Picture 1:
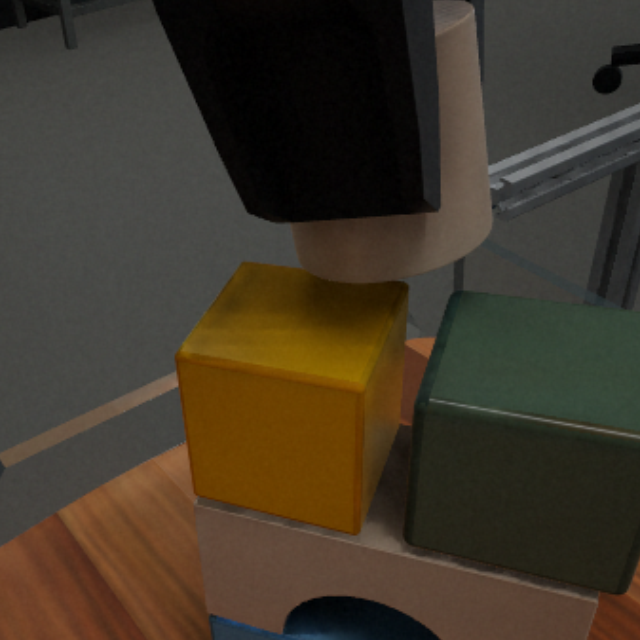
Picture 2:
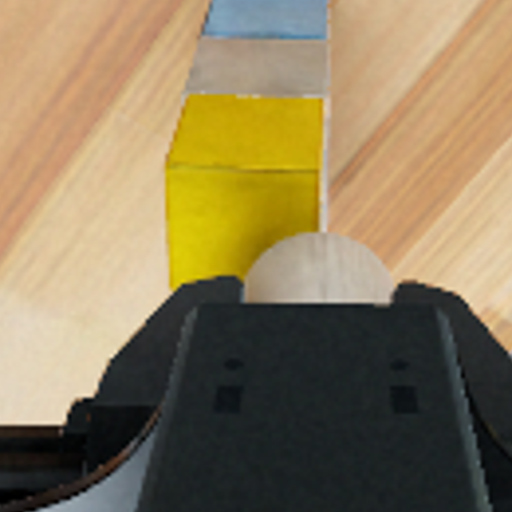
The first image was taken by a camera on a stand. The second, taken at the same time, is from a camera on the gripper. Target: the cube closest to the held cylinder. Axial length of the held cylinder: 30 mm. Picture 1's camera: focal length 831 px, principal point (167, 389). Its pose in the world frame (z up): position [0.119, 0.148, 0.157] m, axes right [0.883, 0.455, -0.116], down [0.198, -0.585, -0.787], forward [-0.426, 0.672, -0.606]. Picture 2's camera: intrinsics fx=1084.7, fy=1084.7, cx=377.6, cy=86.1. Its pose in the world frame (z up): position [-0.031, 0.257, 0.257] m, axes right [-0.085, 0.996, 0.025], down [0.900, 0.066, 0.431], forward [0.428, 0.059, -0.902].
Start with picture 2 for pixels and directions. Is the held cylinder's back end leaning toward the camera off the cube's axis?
yes
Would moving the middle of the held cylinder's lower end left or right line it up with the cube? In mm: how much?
15.1 mm left
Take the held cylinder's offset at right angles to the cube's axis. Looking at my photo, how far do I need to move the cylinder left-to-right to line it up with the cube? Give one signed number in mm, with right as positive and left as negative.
-15.1 mm
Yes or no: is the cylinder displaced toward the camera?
No
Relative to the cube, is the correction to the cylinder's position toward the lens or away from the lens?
Toward the lens
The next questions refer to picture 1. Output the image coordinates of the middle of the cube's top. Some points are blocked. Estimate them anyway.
(295, 314)
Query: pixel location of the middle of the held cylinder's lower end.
(391, 238)
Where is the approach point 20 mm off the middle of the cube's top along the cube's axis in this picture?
(291, 189)
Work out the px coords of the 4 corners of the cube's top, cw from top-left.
(241, 258), (411, 278), (364, 386), (170, 352)
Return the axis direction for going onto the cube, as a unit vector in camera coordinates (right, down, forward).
[0.12, 0.79, 0.61]
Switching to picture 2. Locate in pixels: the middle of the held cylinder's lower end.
(318, 304)
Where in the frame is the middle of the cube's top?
(242, 233)
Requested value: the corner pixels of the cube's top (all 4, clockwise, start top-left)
(162, 164), (321, 169), (317, 298), (167, 294)
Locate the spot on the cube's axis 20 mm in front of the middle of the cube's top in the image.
(231, 300)
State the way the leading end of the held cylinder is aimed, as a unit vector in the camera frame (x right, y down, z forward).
[-0.05, -0.25, 0.97]
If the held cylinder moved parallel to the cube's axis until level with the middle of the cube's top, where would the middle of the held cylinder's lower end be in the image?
(319, 283)
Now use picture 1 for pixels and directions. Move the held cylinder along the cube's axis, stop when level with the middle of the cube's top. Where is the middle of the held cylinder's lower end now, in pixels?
(389, 274)
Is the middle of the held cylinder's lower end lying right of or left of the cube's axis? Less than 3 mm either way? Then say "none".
right
